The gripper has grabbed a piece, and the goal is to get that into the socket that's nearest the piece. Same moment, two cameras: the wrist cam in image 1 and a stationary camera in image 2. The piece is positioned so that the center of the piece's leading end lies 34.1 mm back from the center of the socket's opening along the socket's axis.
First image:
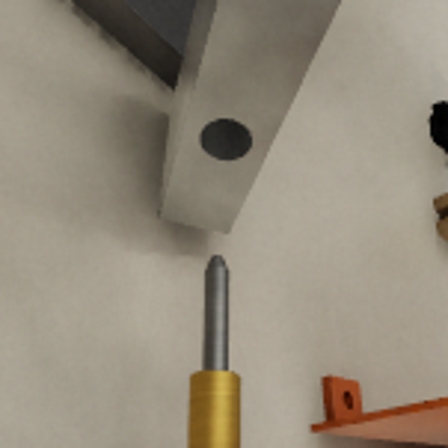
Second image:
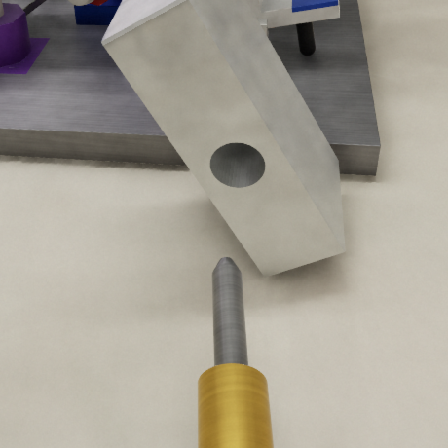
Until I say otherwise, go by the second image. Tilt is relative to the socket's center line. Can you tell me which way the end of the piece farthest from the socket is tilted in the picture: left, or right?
Right
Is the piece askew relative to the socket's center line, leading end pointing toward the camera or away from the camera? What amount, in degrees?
toward, 2°
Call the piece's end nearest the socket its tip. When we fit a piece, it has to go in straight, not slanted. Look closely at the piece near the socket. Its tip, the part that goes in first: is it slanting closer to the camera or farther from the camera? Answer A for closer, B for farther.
A
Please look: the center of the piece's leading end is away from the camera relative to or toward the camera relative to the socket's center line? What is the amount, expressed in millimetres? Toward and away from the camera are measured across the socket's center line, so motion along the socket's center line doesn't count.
0 mm
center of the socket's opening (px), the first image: (226, 140)
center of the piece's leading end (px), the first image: (217, 257)
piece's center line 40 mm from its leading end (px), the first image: (214, 422)
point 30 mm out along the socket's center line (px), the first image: (218, 242)
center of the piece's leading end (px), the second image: (226, 261)
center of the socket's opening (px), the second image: (237, 165)
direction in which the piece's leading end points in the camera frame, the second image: [0.07, -0.62, 0.79]
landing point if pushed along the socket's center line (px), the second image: (237, 165)
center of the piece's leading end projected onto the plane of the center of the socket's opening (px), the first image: (226, 140)
